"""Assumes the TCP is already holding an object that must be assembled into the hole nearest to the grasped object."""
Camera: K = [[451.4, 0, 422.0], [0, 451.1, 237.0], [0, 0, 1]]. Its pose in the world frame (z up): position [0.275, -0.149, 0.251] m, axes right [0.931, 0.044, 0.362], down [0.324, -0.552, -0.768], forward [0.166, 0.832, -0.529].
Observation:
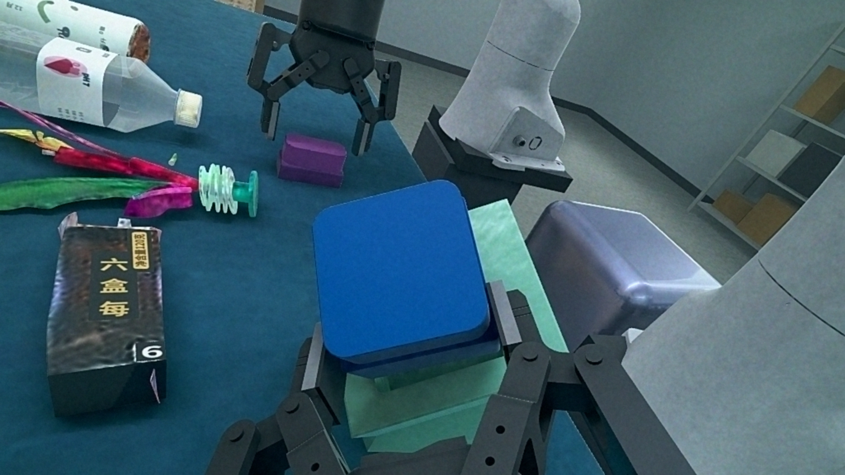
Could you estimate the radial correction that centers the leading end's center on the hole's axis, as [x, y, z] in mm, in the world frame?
[1.9, -2.6, -0.9]
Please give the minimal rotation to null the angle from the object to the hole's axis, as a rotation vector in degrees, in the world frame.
[-1, 1, 0]
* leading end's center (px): (421, 300)
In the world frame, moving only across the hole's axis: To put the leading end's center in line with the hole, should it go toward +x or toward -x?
+x
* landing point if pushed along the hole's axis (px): (423, 303)
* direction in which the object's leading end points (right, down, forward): [0.17, 0.36, 0.92]
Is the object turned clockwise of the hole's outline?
Yes.
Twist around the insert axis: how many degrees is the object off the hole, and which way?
5°, clockwise
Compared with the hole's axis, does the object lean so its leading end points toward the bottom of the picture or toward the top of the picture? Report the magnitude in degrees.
1° up
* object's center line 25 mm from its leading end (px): (411, 287)
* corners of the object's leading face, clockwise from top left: (351, 255), (469, 227), (501, 351), (367, 380)
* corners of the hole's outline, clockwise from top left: (350, 269), (468, 232), (510, 354), (377, 394)
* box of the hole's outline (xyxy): [350, 232, 510, 394]
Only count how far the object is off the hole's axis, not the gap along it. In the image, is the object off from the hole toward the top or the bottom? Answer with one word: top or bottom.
top
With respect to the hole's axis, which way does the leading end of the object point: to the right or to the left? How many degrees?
1° right
